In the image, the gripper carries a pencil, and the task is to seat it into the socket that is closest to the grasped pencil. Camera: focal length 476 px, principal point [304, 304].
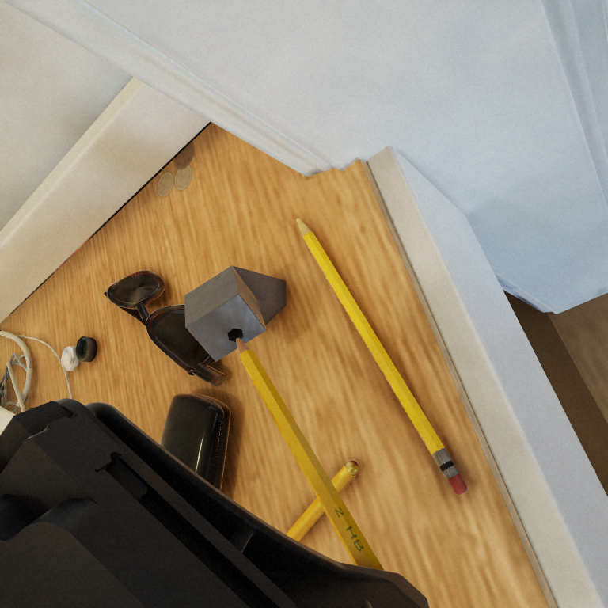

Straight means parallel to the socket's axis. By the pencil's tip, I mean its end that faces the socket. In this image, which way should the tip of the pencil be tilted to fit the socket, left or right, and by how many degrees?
Right, 12.2 degrees
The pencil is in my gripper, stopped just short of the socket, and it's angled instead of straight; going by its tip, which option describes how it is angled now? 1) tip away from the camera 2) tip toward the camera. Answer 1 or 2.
2
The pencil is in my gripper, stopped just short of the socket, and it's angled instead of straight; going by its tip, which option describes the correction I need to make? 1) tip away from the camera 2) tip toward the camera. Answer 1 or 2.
1
